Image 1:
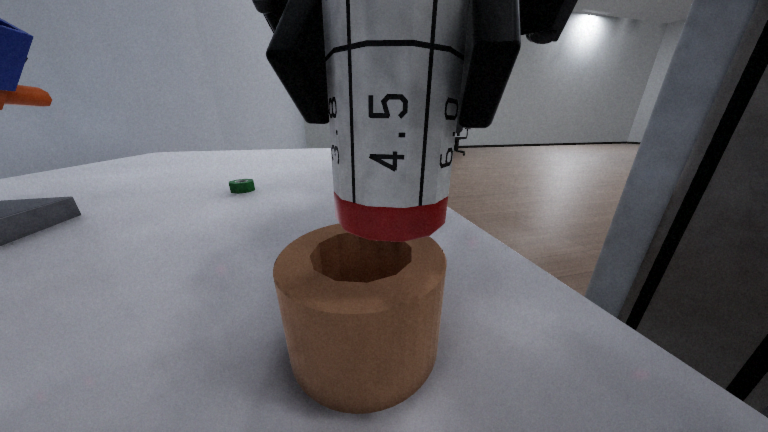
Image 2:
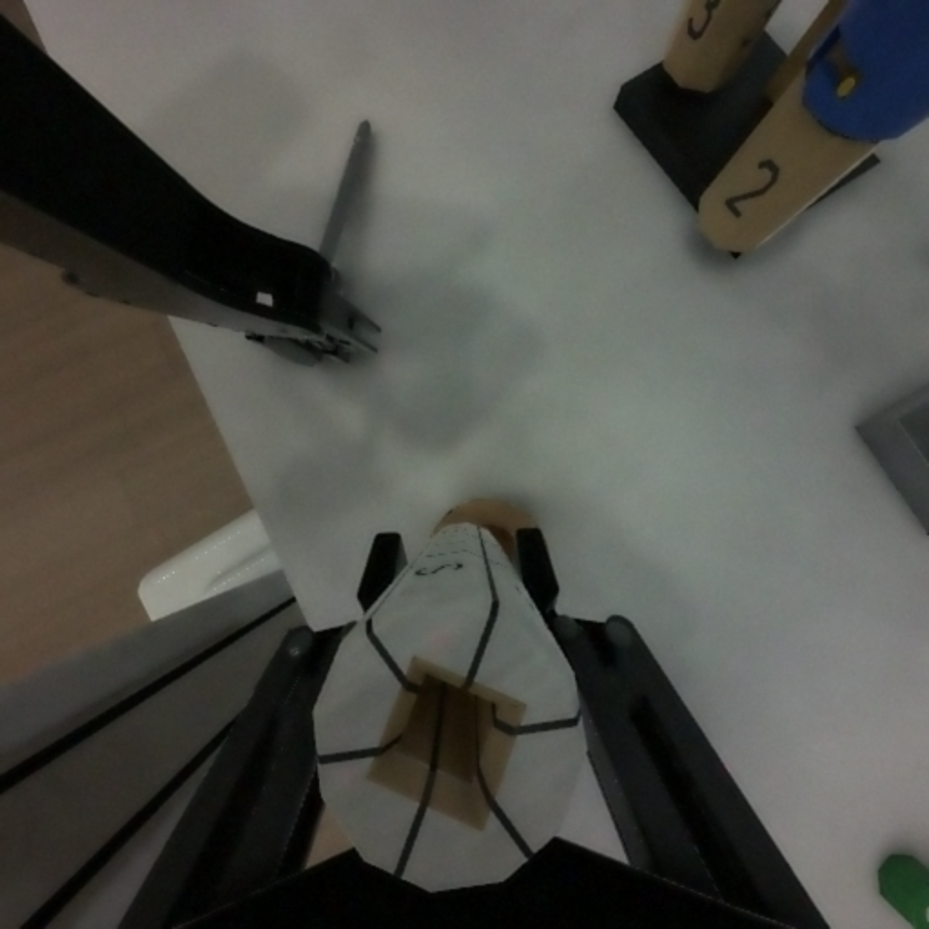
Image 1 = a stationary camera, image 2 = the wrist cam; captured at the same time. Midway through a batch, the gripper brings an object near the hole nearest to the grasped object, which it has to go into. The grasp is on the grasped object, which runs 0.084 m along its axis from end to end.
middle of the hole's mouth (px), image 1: x=362, y=251
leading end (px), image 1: x=390, y=219
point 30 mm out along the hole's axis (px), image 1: x=358, y=161
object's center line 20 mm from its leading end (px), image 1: x=391, y=148
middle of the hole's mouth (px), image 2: x=487, y=562
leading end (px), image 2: x=463, y=559
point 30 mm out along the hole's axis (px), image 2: x=494, y=583
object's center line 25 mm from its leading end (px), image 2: x=461, y=578
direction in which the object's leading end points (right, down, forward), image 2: [0.02, 0.09, 1.00]
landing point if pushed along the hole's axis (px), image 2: x=463, y=552
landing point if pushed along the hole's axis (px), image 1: x=389, y=262
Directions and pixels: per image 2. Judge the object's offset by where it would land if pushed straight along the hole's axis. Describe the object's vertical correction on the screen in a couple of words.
Move it down
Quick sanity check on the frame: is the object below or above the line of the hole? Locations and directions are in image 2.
Above
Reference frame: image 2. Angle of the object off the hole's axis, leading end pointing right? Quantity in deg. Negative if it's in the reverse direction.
+1
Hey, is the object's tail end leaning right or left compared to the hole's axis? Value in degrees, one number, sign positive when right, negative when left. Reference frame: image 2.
-1
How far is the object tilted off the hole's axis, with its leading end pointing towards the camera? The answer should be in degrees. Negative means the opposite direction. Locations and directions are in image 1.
0
